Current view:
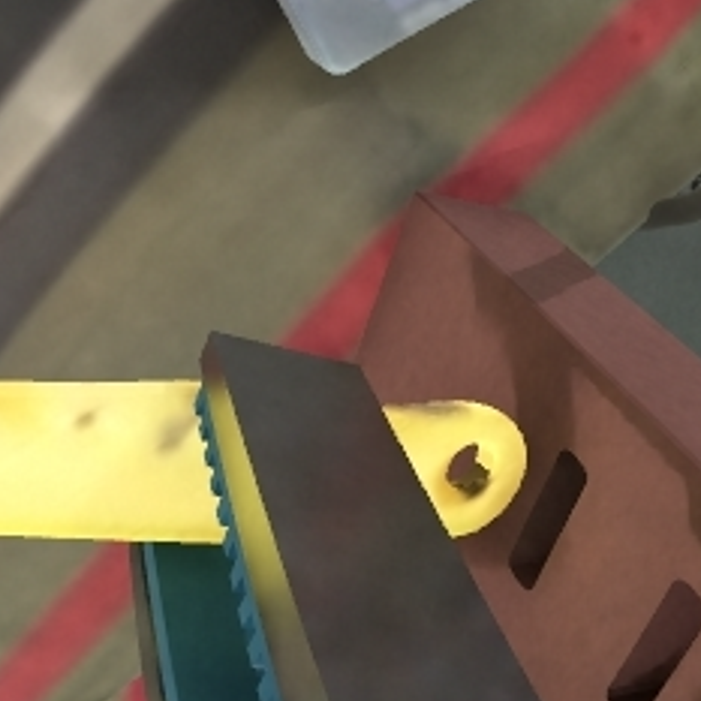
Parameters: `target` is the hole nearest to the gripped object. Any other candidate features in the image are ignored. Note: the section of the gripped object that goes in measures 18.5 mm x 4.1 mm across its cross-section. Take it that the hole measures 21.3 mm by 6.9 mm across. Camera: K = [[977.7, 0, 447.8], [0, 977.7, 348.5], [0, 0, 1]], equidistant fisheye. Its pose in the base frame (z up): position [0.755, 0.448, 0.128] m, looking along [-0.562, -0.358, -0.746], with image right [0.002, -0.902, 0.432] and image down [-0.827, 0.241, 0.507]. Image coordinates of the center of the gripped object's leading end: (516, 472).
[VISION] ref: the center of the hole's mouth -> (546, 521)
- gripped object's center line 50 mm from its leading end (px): (161, 467)
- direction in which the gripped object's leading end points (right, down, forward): [0.78, 0.08, 0.62]
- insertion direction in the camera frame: [0.84, 0.09, 0.54]
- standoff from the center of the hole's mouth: 5 mm
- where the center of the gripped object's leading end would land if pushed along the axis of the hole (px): (545, 473)
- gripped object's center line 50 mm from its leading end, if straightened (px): (148, 461)

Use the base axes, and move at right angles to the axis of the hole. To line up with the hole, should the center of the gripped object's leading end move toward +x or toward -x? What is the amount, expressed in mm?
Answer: -x, 5 mm

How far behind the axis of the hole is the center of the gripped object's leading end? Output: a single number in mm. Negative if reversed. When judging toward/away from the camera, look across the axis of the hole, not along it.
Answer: 0

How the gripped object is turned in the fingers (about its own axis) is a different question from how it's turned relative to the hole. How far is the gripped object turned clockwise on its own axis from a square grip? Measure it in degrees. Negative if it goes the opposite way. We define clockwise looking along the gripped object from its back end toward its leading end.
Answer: -13.1

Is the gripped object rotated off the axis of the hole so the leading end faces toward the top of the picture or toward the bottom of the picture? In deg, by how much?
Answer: up, 0.7°

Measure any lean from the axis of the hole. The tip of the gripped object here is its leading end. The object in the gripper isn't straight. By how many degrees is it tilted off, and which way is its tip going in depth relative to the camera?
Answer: 5.3°, tip away from the camera

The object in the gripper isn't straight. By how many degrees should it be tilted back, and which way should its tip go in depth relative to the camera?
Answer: 5.3°, tip toward the camera

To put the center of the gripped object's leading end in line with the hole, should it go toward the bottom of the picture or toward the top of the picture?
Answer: down

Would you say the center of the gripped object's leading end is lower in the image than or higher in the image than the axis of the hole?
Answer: higher

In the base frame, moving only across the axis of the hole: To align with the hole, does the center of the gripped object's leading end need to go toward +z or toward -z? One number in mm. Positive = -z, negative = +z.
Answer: -4

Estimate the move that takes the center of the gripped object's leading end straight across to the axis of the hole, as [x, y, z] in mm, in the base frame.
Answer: [-4.7, 1.9, 4.2]

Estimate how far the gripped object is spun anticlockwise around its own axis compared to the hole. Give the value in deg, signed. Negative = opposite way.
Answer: 9.4

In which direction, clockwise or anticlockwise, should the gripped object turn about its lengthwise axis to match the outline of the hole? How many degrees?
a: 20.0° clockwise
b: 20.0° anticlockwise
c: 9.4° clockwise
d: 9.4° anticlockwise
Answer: c

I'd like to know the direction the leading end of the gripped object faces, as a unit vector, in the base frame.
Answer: [-0.41, -0.91, -0.08]
